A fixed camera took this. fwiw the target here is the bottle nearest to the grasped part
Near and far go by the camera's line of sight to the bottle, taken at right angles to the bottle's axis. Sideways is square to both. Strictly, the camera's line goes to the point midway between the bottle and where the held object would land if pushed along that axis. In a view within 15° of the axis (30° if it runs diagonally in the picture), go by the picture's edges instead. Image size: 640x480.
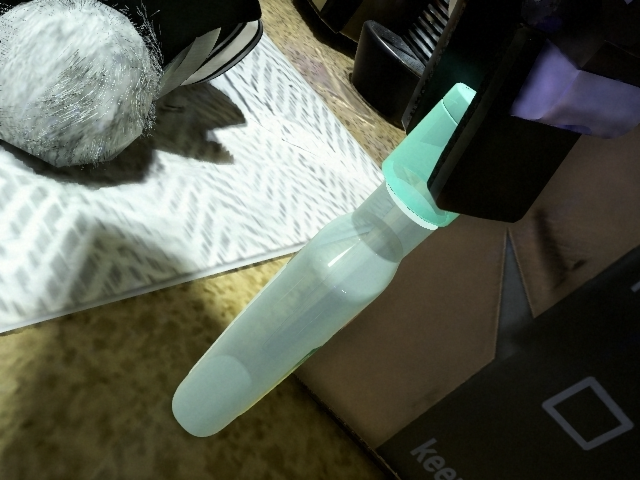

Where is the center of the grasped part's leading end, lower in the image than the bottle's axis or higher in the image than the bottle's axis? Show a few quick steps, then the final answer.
Leading end at [415, 193], bottle at [412, 202]
Gap along the axis ≈ 1.5 mm
Pushed straight on, it lands at [411, 197]
Its miss has a component of 4.7 px up in the image
Scale that way ≈ 4.02 px/mm
Offset = 4.7 / 4.02 = 1.2 mm
Answer: Higher
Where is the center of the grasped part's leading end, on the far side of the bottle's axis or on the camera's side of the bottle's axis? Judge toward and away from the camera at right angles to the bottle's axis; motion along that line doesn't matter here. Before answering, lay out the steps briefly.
Leading end at [415, 193], bottle at [412, 202]
Gap along the axis ≈ 1.5 mm
Pushed straight on, it lands at [411, 197]
Its miss has a component of 2.9 px away from the camera
Scale that way ≈ 1.39 px/mm
Offset = 2.9 / 1.39 = 2.1 mm
Answer: Far side
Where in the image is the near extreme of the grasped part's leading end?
[403, 204]
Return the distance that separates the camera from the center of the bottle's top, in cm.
12.4 cm
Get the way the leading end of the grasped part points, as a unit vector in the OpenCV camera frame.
[-0.59, 0.62, 0.52]
